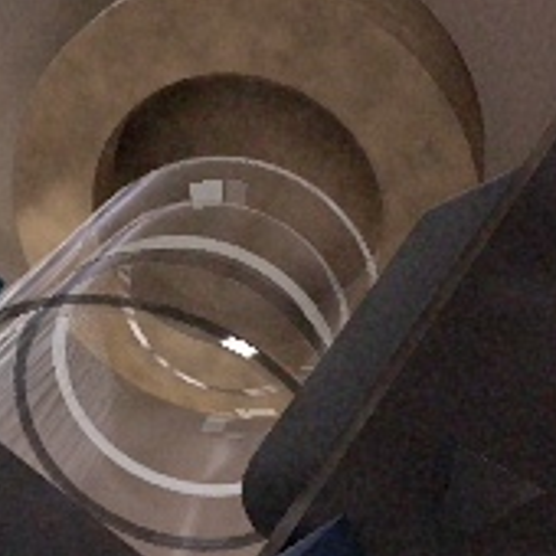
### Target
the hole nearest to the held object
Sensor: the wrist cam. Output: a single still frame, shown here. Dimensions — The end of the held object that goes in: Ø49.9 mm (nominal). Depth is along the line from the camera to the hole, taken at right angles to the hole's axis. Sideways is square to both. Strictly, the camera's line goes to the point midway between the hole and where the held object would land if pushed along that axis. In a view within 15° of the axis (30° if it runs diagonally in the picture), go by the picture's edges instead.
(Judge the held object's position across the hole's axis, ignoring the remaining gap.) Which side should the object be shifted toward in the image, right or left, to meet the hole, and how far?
Left, 5.3 mm
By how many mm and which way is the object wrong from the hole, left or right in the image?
5.3 mm right
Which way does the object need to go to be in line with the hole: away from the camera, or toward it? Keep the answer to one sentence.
It needs to go toward the camera.
